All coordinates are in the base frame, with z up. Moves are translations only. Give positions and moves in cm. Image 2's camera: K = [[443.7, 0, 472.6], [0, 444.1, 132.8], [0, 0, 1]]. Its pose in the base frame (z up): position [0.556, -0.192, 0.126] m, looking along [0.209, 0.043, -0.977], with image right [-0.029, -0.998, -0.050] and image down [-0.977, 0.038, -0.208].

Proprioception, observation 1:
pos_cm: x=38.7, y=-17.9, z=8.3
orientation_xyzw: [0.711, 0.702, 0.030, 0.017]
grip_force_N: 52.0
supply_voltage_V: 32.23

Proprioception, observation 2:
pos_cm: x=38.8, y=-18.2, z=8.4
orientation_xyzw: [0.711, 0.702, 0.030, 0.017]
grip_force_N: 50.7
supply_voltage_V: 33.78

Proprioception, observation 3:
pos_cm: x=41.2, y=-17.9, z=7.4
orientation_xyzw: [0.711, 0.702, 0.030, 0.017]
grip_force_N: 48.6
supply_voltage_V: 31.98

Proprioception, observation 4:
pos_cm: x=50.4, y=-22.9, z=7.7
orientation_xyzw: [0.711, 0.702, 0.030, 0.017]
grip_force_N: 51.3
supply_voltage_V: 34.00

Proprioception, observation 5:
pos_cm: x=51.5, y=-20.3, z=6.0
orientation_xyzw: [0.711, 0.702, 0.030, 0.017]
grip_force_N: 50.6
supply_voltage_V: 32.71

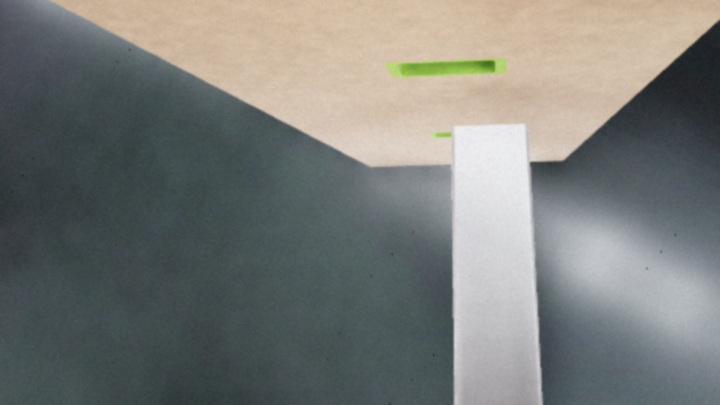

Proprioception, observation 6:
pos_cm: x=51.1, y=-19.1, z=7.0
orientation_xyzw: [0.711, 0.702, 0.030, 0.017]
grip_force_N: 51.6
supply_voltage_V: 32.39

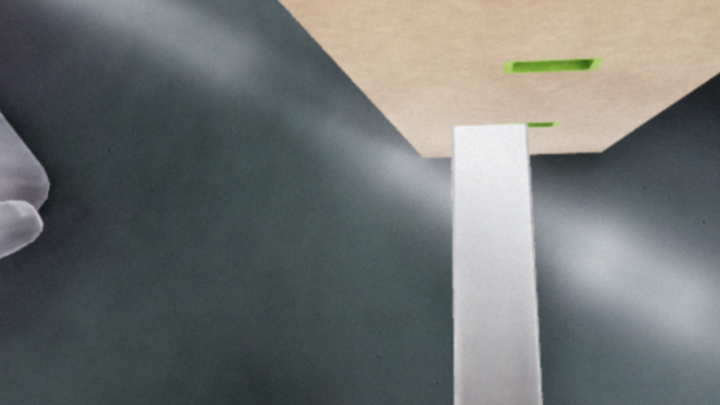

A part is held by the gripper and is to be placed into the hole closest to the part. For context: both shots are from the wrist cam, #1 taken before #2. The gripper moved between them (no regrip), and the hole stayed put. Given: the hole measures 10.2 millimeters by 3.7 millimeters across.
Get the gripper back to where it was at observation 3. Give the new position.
x=41.2, y=-17.9, z=7.4
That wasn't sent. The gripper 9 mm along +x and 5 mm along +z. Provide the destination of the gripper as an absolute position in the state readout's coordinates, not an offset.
x=52.0, y=-19.1, z=7.5
